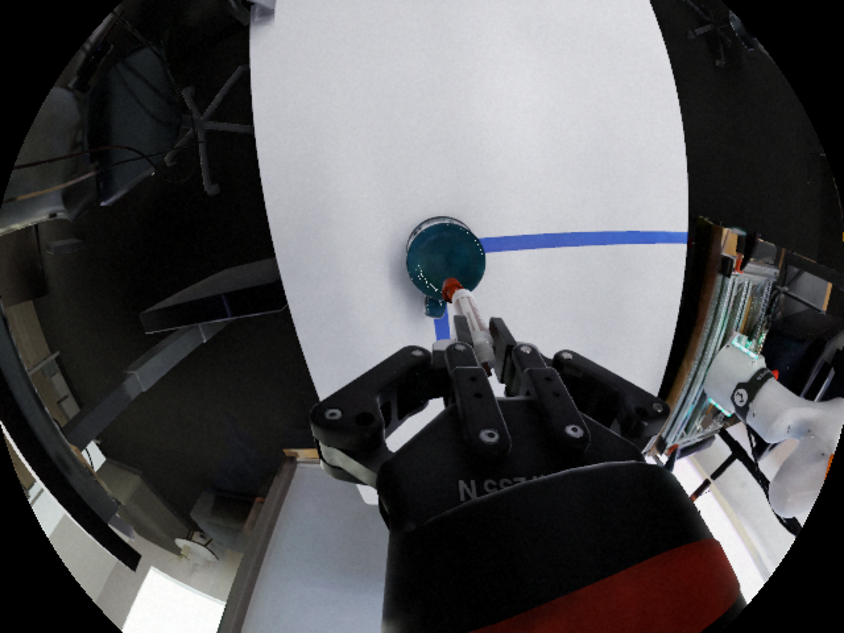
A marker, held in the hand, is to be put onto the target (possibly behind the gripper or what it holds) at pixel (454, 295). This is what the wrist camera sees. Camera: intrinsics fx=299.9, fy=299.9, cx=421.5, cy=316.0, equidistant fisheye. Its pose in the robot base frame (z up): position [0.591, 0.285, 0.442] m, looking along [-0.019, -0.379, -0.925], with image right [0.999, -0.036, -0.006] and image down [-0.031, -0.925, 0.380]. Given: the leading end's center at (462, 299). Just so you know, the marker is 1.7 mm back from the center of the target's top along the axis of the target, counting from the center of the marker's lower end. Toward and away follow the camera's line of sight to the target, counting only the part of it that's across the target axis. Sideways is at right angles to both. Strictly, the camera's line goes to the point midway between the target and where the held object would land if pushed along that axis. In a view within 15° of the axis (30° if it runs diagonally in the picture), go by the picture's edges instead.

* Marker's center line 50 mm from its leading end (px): (471, 323)
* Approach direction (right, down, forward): [0.01, -0.38, 0.93]
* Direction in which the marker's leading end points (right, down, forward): [0.02, -0.36, 0.93]
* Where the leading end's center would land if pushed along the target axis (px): (462, 298)
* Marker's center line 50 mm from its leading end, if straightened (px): (472, 324)

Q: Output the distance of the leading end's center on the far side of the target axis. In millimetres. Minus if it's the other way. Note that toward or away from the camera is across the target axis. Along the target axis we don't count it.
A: 5

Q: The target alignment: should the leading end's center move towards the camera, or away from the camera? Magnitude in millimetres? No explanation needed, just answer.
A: Towards, 5 mm

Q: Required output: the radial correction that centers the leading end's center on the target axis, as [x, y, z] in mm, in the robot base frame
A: [-6.8, 3.0, 0.0]

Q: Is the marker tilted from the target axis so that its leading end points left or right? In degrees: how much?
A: 0°

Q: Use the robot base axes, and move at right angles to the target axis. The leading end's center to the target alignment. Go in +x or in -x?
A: -x

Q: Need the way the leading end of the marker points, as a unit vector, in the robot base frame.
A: [0.01, -0.02, -1.00]

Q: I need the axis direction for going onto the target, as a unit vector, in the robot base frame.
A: [0.00, 0.00, -1.00]

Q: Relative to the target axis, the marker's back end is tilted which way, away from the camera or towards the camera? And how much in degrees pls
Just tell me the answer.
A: Towards, 1°
